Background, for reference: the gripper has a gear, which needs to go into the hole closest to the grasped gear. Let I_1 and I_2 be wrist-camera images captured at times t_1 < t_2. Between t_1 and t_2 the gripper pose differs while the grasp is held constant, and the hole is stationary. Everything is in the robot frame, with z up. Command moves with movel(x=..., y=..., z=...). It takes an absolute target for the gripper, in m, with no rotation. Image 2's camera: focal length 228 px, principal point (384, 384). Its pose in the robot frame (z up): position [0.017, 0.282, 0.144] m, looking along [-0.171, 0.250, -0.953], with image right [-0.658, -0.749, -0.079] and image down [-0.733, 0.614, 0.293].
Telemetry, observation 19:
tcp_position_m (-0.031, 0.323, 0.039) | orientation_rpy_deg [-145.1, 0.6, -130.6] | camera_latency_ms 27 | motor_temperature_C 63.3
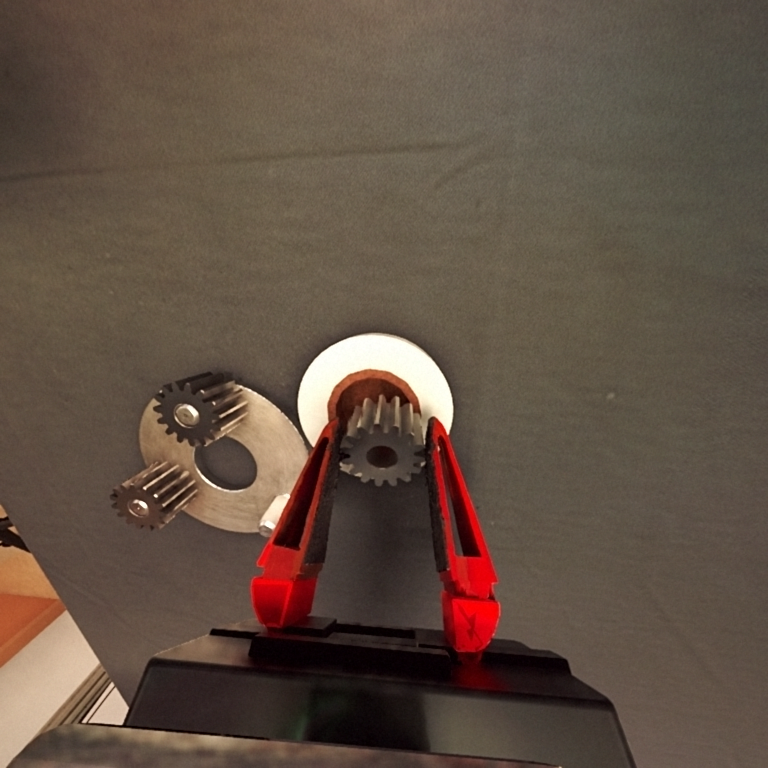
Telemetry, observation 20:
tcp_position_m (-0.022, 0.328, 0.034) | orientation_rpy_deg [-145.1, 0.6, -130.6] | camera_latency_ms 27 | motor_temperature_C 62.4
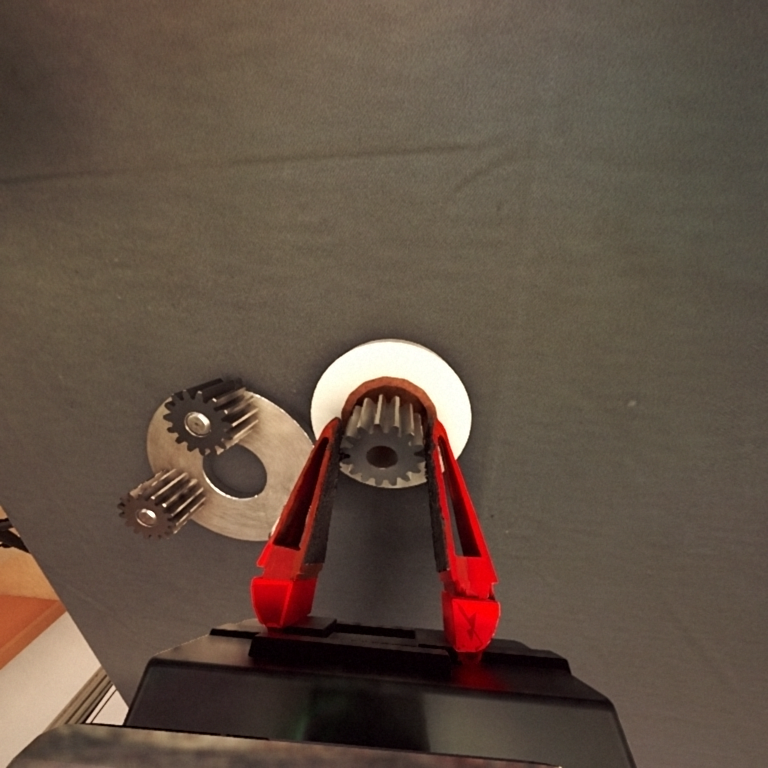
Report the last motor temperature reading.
62.4 C
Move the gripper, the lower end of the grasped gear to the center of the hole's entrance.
movel(x=-0.024, y=0.327, z=0.029)
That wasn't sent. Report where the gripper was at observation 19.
(-0.031, 0.323, 0.039)
